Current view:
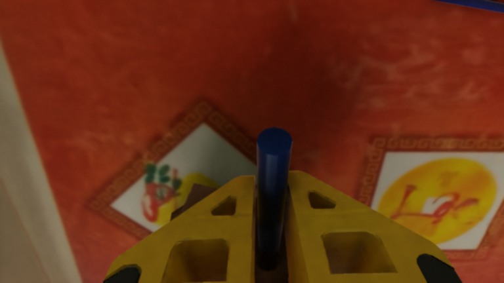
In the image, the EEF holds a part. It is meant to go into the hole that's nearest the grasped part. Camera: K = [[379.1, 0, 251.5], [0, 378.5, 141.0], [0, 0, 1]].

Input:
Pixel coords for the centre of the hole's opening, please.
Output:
(268, 259)

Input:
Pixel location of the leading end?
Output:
(269, 245)

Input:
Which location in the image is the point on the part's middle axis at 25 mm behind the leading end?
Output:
(271, 208)

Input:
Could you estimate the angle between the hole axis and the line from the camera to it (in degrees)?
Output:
26

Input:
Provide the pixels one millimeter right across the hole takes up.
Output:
3.3

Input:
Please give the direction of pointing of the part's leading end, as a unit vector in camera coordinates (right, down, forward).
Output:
[0.02, 0.59, 0.80]

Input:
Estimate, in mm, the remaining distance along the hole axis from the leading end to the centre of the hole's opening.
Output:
2.2 mm

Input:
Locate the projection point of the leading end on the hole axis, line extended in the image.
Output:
(268, 255)

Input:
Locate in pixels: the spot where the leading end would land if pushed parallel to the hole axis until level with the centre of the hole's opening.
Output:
(268, 248)

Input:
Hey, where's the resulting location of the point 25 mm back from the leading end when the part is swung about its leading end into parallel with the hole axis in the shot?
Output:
(277, 200)

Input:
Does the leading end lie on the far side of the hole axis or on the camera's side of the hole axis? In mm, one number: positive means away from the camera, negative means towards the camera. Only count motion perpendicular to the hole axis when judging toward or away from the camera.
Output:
3.6

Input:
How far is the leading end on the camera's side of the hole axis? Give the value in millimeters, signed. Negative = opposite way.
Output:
-3.6

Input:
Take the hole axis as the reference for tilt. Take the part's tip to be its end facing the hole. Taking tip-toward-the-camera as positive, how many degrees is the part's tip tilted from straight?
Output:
-7 degrees

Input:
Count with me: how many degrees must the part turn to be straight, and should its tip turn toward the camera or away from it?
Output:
7 degrees, toward the camera.
